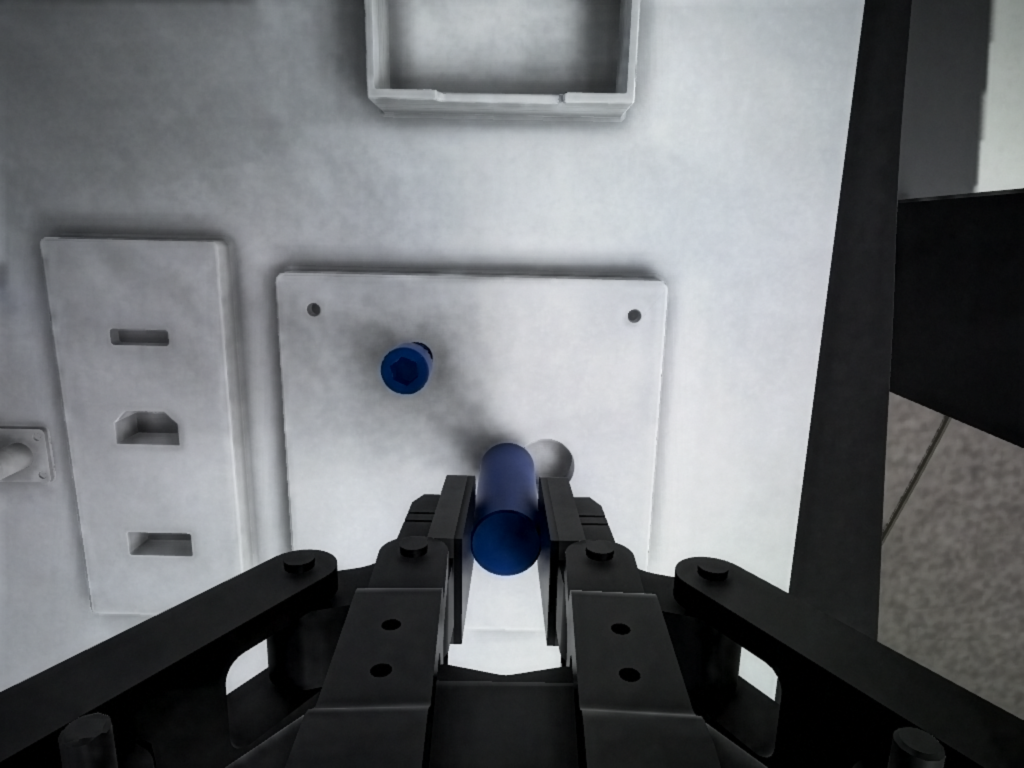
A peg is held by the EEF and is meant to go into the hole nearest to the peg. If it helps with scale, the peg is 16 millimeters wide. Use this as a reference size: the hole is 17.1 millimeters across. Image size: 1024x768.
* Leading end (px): (507, 468)
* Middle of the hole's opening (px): (544, 466)
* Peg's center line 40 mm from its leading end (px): (506, 526)
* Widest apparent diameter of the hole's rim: 58 px
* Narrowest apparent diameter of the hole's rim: 54 px
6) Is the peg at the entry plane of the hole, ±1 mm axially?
Yes
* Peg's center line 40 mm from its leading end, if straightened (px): (504, 527)
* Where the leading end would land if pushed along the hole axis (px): (507, 467)
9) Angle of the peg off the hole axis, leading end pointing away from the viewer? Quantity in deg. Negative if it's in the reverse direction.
0
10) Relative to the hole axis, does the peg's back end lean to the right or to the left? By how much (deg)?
Right, 1°
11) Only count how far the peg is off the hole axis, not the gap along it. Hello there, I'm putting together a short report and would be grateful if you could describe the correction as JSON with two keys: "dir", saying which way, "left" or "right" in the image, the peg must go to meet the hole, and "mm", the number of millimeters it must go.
{"dir": "right", "mm": 11.2}
